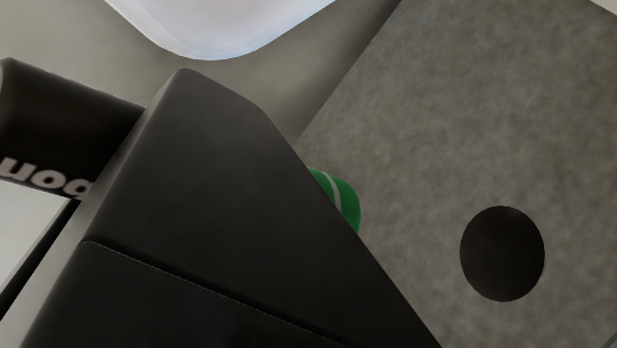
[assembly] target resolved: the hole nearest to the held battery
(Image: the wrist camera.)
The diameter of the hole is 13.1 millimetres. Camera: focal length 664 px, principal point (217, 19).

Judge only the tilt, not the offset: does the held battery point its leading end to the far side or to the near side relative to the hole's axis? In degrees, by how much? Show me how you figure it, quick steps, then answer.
Leading end at (331, 221)
30 mm back along its center line: (112, 151)
If it were straight, that would be at (112, 148)
The difference has a component of 1.1 px to the near side
At about 4.39 px/mm, that's 1.1 / 4.39 = 0.3 mm
Its back end leans asin(0.3 / 30) = 1° that way, so its leading end points to the far side
Answer: 1° to the far side

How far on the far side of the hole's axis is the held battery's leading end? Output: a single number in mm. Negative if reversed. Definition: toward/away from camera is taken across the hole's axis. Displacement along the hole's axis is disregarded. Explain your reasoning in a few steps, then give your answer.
Leading end at (331, 221), hole at (500, 252)
Gap along the axis ≈ 31.8 mm
Pushed straight in, it lands at (489, 274)
Its miss has a component of 5.3 px to the far side
Scale that way ≈ 6.58 px/mm
Offset = 5.3 / 6.58 = 0.8 mm
Answer: 0.8

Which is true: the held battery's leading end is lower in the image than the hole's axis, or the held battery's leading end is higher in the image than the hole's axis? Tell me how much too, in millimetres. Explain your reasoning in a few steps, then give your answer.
Leading end at (331, 221), hole at (500, 252)
Gap along the axis ≈ 31.8 mm
Pushed straight in, it lands at (489, 274)
Its miss has a component of 24.5 px toward the bottom of the picture
Scale that way ≈ 7.25 px/mm
Offset = 24.5 / 7.25 = 3.4 mm
Answer: 3.4 mm lower

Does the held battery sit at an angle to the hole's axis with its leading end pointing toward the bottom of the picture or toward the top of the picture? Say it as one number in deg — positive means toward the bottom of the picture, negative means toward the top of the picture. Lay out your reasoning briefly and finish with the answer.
Leading end at (331, 221)
30 mm back along its center line: (112, 151)
If it were straight, that would be at (112, 148)
The difference has a component of 3.1 px toward the bottom of the picture
At about 10.67 px/mm, that's 3.1 / 10.67 = 0.3 mm
Its back end leans asin(0.3 / 30) = 1° that way, so its leading end points toward the top of the picture
Answer: -1
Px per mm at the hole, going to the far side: 6.6
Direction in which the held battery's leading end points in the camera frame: [0.79, 0.37, 0.49]
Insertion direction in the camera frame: [0.79, 0.38, 0.48]
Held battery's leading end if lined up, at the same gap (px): (344, 195)
